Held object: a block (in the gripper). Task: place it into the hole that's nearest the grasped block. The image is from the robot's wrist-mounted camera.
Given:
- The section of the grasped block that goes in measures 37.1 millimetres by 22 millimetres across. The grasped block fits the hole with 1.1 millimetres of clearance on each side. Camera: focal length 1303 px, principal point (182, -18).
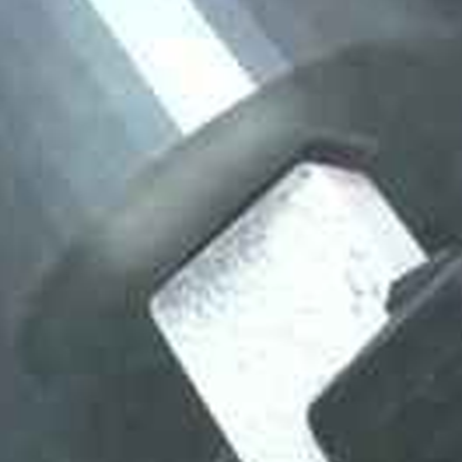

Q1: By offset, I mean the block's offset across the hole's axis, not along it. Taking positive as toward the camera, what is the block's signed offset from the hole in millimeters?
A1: +5.9 mm

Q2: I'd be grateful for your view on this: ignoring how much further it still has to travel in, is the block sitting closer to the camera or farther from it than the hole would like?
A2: closer

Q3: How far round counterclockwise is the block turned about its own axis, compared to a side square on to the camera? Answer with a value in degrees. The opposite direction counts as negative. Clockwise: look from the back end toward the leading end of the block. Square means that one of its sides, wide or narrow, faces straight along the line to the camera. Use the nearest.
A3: 20

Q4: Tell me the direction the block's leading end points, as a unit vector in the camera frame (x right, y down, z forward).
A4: [-0.52, -0.70, 0.49]

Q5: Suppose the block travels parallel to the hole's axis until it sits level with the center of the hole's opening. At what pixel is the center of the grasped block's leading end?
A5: (243, 218)

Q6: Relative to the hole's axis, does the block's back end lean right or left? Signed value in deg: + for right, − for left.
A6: -1

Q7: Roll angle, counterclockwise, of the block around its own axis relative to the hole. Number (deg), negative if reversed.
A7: -1

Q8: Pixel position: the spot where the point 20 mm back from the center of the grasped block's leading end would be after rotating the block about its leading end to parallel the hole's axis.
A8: (324, 334)

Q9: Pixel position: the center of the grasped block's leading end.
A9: (253, 233)

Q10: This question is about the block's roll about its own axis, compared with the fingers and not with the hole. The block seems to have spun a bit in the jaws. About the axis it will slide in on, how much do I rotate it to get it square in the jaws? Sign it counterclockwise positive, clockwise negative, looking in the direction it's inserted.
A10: 4°

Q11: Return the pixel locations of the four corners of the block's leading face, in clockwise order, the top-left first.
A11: (142, 301), (304, 154), (360, 167), (209, 302)

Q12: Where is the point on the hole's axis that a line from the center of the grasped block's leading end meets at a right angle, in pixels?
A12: (270, 234)

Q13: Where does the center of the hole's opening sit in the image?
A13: (260, 220)
